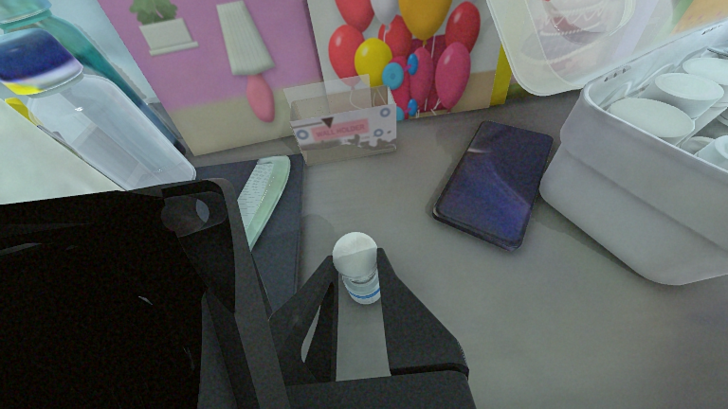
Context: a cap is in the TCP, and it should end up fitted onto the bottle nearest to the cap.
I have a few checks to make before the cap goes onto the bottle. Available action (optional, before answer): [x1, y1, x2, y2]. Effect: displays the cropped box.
[310, 210, 410, 310]
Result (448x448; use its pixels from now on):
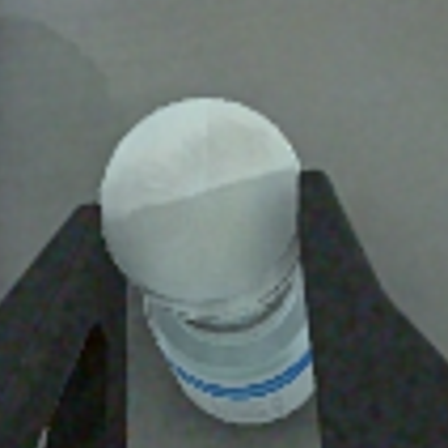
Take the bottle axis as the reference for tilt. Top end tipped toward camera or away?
toward
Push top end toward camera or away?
away
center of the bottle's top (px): [226, 263]
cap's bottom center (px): [213, 217]
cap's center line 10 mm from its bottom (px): [201, 199]
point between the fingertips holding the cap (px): [208, 220]
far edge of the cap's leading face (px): [183, 128]
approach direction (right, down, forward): [0.11, 0.58, 0.81]
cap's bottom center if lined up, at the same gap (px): [213, 219]
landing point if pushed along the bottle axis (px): [227, 261]
